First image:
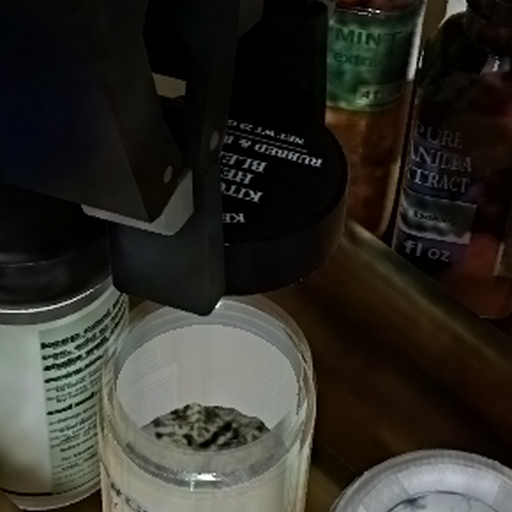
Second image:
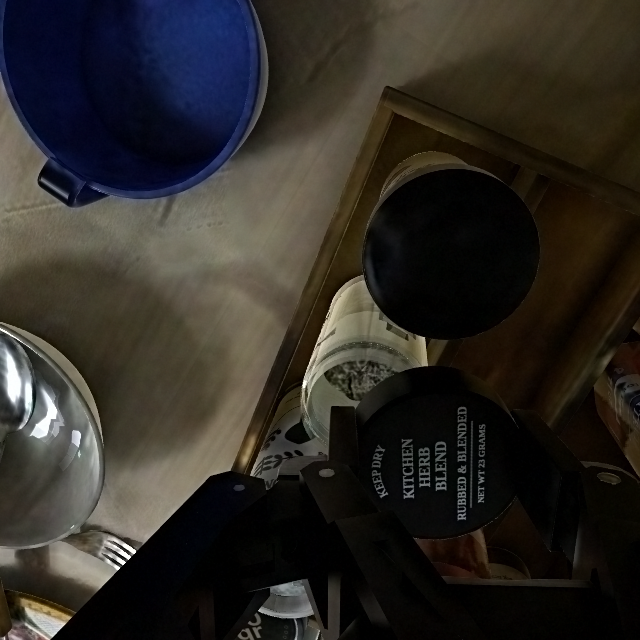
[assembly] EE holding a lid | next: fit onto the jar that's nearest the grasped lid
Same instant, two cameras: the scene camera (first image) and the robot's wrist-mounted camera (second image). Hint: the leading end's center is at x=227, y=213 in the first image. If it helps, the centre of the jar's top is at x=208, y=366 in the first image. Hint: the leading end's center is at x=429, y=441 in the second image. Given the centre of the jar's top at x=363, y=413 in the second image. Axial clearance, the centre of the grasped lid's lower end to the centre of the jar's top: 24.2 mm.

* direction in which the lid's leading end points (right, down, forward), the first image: [-0.12, 0.77, 0.63]

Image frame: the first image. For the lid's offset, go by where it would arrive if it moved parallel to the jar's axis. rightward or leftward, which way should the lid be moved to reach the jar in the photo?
leftward

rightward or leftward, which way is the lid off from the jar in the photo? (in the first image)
rightward
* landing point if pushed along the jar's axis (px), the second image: x=425, y=402

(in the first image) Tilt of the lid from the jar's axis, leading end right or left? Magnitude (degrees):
left, 1°
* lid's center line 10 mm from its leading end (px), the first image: x=229, y=177
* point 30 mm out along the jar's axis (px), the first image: x=211, y=277
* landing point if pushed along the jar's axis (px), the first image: x=224, y=285

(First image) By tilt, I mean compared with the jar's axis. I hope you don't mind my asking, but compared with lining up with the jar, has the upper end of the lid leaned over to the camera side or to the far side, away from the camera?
Far side

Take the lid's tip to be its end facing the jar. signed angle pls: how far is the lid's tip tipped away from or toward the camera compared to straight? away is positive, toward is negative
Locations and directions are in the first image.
-7°

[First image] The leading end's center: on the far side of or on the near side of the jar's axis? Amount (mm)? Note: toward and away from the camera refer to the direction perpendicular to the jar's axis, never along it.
far side, 21.7 mm
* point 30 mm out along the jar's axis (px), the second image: x=356, y=464
